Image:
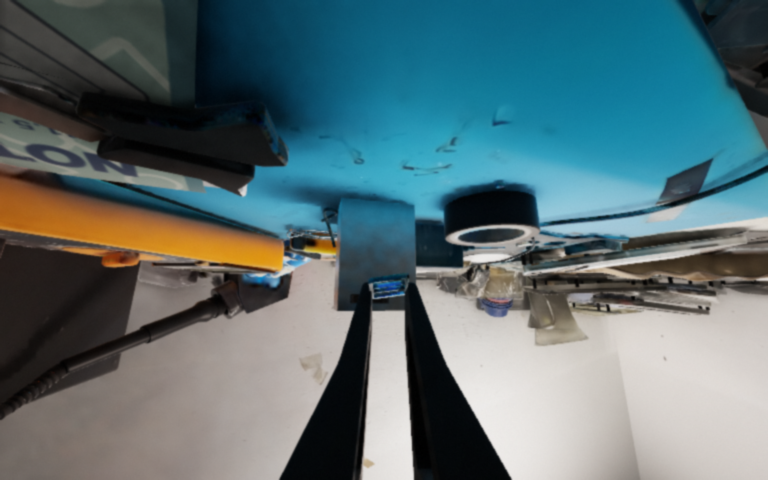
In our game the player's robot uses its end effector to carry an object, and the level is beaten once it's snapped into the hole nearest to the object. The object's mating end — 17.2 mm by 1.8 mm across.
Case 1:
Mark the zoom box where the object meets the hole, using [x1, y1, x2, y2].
[320, 210, 470, 360]
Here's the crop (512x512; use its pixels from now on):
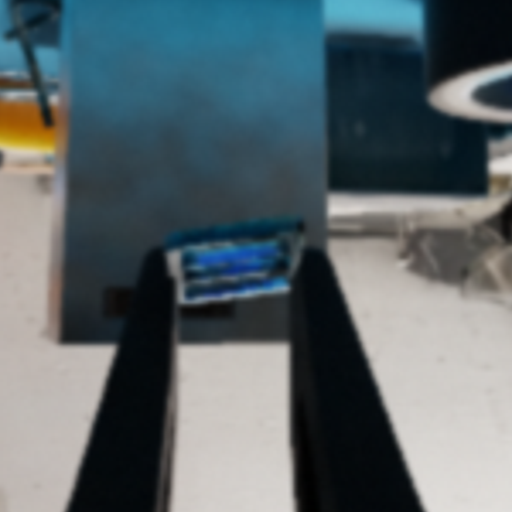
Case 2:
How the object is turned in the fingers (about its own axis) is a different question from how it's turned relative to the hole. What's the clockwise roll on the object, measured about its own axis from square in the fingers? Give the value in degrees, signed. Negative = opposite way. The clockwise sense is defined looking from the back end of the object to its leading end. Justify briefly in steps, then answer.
Across its leading end, its midline runs from [173, 298] to [293, 283]
Square in the fingers, that would run from [173, 290] to [294, 291]
So it's rolled about 8° counterclockwise
Answer: -8
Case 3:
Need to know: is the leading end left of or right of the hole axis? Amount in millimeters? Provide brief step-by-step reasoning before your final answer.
Leading end at [234, 290], hole at [170, 303]
Gap along the axis ≈ 23.9 mm
Pushed straight in, it lands at [194, 292]
Its miss has a component of 23.3 px right
Scale that way ≈ 6.07 px/mm
Offset = 23.3 / 6.07 = 3.8 mm
Answer: 3.8 mm right
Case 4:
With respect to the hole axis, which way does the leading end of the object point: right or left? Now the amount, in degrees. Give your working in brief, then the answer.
Leading end at [234, 290]
30 mm back along its center line: [259, 248]
If it were straight, that would be at [311, 287]
The difference has a component of 48.6 px left
At about 9.01 px/mm, that's 48.6 / 9.01 = 5.4 mm
Its back end leans asin(5.4 / 30) = 10° that way, so its leading end points right
Answer: 10° right
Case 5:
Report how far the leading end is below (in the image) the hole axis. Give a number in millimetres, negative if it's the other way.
-1.7
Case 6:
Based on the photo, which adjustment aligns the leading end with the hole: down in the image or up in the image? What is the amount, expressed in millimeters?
1.7 mm down
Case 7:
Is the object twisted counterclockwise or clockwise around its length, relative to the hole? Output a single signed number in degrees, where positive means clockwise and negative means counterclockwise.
-7
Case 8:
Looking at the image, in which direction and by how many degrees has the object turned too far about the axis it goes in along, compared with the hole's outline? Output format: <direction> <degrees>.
counterclockwise 7
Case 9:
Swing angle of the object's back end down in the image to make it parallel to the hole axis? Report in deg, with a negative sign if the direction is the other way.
+8
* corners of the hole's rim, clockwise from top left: [108, 288], [230, 289], [230, 318], [107, 317]
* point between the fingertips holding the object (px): [235, 265]
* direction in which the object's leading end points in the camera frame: [-0.07, 0.35, 0.94]
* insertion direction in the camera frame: [-0.25, 0.21, 0.94]
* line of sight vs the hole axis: 12°
